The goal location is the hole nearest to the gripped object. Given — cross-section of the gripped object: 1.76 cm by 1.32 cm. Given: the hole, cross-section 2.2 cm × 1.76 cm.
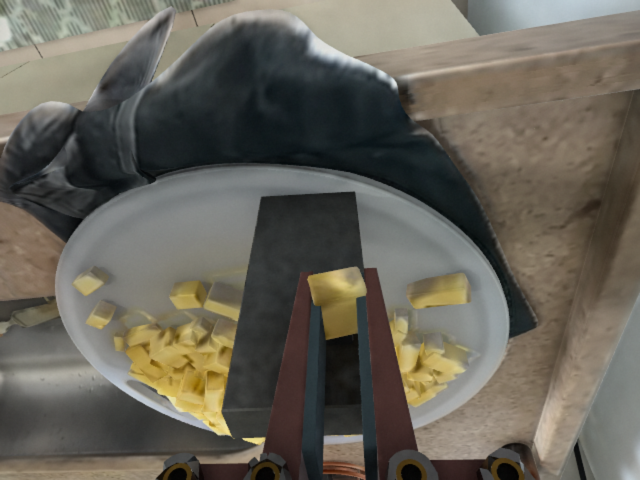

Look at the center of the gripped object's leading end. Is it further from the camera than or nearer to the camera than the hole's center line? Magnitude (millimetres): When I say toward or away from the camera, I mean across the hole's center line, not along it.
5 mm nearer
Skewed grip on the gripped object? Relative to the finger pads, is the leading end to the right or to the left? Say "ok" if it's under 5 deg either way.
ok
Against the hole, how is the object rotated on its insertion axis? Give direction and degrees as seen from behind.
Anticlockwise 12°
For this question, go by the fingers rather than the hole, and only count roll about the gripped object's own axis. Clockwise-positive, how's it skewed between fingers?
-14°
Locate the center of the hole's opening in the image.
(322,325)
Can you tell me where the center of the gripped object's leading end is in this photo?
(339,322)
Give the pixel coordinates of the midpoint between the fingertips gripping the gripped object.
(340,297)
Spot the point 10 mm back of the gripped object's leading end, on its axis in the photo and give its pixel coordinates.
(338,303)
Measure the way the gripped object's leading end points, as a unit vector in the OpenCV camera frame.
[0.06, 0.76, 0.65]
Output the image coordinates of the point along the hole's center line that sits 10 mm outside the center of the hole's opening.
(320,308)
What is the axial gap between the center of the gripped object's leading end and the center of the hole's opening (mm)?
7
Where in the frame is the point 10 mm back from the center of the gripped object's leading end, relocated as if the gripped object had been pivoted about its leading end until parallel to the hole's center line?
(338,303)
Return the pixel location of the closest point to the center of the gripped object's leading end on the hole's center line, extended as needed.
(321,312)
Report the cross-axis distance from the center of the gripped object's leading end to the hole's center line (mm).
8
